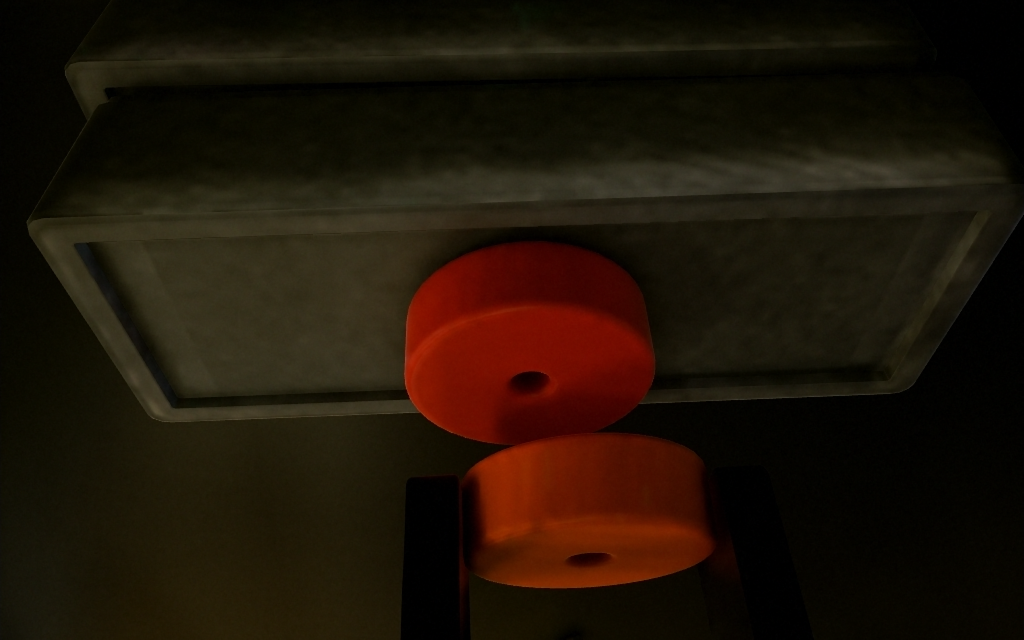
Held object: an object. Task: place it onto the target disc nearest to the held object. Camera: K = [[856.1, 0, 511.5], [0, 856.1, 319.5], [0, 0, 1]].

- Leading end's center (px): (581, 477)
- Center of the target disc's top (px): (530, 386)
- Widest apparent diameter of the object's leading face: 244 px
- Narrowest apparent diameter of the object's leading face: 83 px
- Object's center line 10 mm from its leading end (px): (588, 548)
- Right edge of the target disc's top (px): (657, 377)
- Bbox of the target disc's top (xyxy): [405, 309, 656, 449]
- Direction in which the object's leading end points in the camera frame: [-0.05, -0.86, 0.50]
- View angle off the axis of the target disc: 57°
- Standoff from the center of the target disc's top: 8.0 mm
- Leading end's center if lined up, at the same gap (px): (533, 438)
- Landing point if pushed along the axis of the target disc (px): (577, 427)
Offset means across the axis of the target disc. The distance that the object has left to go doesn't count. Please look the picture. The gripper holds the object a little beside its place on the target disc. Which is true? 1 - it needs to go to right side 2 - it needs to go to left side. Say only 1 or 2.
2
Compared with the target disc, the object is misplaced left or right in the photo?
Right
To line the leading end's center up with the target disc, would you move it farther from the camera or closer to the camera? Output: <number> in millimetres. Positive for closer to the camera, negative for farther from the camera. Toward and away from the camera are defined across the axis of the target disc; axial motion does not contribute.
11.6
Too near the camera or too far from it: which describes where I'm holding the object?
Too far from it.
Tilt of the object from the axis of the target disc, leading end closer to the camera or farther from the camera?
Closer
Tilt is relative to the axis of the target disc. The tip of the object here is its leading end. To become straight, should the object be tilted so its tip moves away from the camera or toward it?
It should be tilted so its tip moves away from the camera.
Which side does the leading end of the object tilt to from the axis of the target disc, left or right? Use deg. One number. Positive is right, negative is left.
0
